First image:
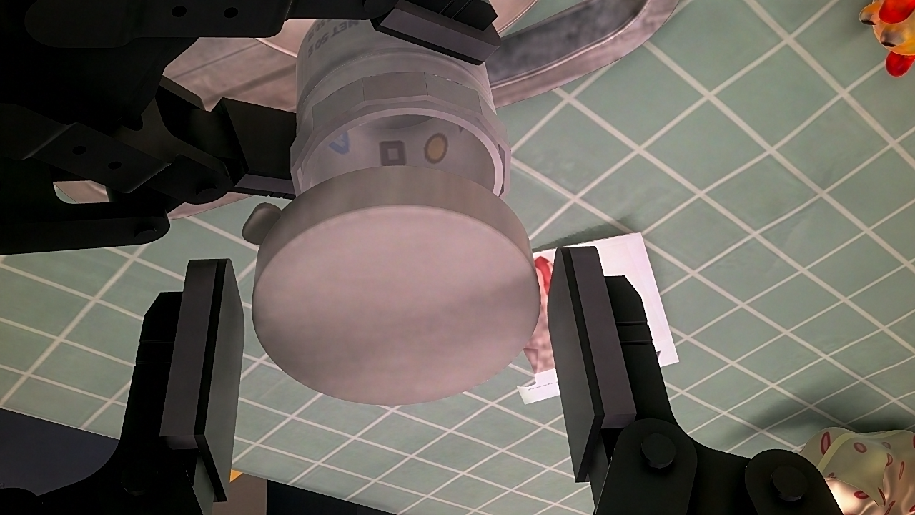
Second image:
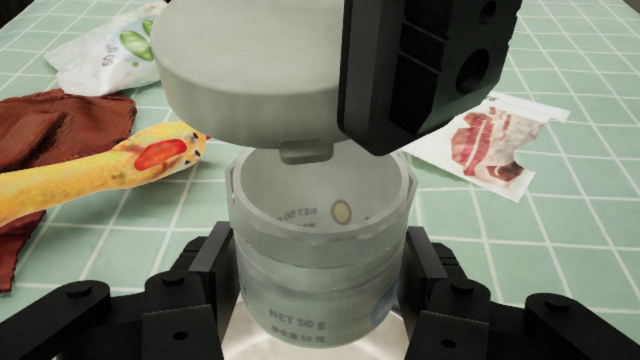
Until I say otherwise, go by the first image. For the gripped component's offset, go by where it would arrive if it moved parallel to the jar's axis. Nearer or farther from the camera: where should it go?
farther
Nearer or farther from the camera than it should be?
nearer
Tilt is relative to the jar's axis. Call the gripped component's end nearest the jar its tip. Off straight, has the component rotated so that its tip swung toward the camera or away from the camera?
Away from the camera
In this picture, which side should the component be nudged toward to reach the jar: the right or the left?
It should be nudged toward the right.
